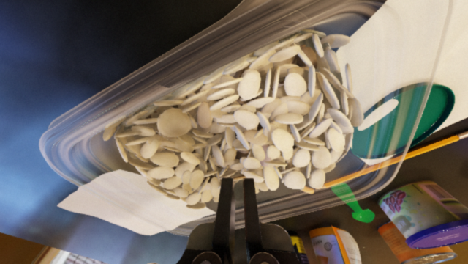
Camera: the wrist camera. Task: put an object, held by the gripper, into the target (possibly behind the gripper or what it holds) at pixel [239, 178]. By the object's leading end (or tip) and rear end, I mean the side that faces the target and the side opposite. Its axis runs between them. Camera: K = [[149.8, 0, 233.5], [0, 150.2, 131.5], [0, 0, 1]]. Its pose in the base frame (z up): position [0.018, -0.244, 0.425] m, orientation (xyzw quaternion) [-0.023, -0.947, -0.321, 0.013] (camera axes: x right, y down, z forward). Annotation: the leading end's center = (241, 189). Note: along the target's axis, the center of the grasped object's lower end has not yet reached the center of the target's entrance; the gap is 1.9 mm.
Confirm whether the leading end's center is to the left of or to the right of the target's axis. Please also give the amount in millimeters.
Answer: right, 0.4 mm
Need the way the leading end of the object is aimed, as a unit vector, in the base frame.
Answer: [0.00, 0.11, -0.99]
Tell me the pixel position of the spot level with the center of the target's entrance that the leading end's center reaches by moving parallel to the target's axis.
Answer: (241, 186)
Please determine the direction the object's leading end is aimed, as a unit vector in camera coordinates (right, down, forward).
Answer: [-0.04, -0.51, 0.86]
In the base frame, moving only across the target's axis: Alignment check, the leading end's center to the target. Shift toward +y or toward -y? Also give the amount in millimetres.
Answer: -y, 9.0 mm
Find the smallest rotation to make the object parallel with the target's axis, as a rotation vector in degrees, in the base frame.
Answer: [-7, 0, 0]
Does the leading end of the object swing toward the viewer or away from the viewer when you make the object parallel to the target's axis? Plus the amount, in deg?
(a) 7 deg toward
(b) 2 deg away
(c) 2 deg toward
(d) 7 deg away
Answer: a
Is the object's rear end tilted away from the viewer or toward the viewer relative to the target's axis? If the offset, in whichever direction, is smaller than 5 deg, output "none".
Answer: toward
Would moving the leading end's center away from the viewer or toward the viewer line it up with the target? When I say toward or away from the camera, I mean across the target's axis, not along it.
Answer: toward
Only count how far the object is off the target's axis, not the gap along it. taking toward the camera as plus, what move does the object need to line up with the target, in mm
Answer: +9.0 mm
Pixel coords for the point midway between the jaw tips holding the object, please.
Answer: (241, 189)
